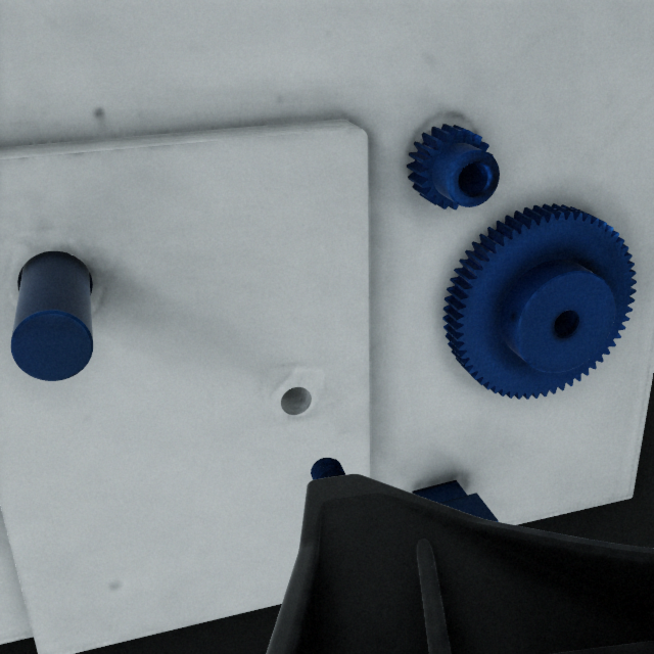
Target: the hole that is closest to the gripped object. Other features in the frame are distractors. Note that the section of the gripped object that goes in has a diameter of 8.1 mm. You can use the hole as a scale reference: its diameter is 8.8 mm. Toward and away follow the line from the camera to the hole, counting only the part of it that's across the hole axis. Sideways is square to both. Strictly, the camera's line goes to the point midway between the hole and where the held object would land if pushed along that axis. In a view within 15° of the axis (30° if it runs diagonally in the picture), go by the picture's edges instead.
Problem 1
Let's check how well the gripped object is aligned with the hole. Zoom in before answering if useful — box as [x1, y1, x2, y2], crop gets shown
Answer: [240, 340, 400, 500]
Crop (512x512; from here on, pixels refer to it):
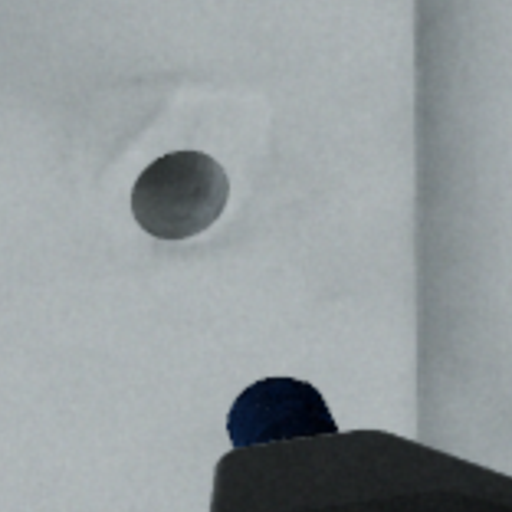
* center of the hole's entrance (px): (180, 196)
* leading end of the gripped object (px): (277, 419)
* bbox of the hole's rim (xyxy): [132, 152, 228, 239]
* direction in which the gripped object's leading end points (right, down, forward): [-0.20, -0.29, 0.94]
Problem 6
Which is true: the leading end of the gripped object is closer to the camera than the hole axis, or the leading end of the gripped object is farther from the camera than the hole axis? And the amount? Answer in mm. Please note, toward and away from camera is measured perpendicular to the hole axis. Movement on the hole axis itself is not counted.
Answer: 2.7 mm farther
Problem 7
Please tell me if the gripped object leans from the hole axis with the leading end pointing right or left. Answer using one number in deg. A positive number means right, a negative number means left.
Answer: +2
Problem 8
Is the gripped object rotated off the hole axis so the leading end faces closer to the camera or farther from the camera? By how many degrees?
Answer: 9 degrees farther
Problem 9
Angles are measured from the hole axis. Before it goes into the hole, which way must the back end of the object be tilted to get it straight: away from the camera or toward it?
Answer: The back end must be tilted 9° away from the camera.
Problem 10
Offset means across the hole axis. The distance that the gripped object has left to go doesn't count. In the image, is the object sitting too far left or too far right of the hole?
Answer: Left
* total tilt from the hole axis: 9 degrees
